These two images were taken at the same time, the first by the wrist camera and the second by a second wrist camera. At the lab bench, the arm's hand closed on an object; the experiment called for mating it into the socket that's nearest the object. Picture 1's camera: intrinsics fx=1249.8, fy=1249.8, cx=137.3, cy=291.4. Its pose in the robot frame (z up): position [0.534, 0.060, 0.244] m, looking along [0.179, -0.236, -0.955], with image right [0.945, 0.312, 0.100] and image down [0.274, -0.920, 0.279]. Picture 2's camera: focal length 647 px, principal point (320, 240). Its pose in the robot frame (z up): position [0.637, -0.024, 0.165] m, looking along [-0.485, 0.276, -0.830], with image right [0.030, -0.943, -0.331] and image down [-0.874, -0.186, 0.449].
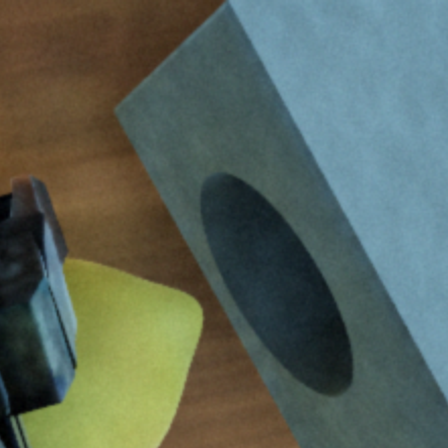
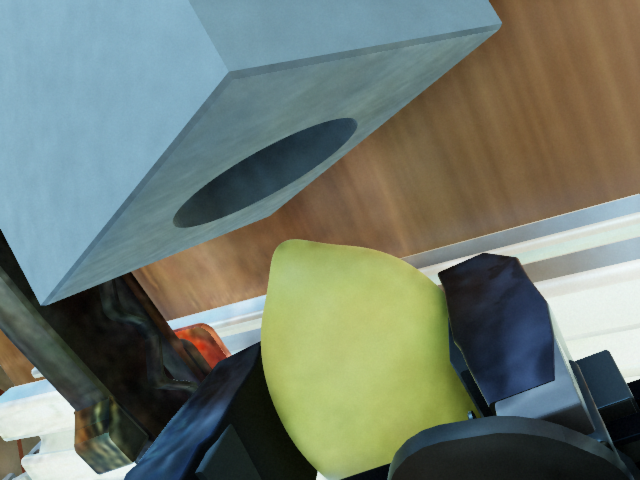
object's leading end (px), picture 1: (200, 306)
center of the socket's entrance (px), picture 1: (272, 286)
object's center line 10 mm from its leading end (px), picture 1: (140, 336)
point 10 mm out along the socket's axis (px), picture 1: (219, 318)
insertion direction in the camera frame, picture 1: [0.84, -0.48, 0.25]
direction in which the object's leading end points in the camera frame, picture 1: [0.89, -0.45, 0.06]
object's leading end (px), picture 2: (281, 243)
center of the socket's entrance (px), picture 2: (267, 175)
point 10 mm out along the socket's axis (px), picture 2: (293, 221)
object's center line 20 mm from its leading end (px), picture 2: (342, 327)
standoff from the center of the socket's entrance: 0.0124 m
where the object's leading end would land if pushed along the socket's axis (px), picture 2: (249, 186)
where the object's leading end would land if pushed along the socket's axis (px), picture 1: (267, 266)
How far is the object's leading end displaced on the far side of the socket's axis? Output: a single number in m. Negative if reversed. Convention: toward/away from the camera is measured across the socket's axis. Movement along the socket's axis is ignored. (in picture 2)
+0.0009
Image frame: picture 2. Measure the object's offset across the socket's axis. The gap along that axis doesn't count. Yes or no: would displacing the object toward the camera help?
Yes
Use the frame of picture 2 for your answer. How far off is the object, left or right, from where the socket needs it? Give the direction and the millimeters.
4.1 mm left
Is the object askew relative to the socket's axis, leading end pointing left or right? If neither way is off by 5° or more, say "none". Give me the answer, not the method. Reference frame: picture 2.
left
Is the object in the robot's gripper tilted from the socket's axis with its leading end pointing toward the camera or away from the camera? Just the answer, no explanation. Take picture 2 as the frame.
toward
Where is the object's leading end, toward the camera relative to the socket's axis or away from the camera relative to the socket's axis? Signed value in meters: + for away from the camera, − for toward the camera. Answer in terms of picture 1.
-0.0028
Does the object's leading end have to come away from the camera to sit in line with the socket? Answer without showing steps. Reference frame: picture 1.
yes
